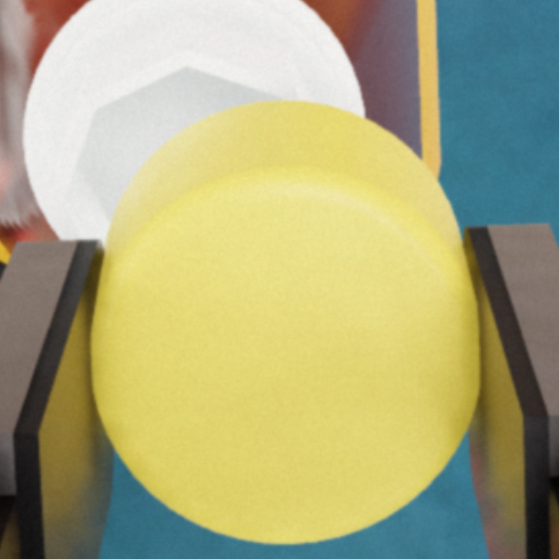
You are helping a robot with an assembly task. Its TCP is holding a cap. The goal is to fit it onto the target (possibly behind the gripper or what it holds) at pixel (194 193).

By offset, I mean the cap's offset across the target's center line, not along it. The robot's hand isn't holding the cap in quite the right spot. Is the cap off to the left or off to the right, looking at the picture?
It's off to the right.
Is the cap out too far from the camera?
Yes
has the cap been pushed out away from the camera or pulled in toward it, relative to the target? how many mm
pushed out away from the camera, 6.4 mm
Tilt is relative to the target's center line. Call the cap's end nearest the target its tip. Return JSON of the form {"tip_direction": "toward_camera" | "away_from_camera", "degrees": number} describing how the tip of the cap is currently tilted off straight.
{"tip_direction": "toward_camera", "degrees": 1.5}
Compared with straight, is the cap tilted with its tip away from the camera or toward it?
It's tilted with its tip toward the camera.
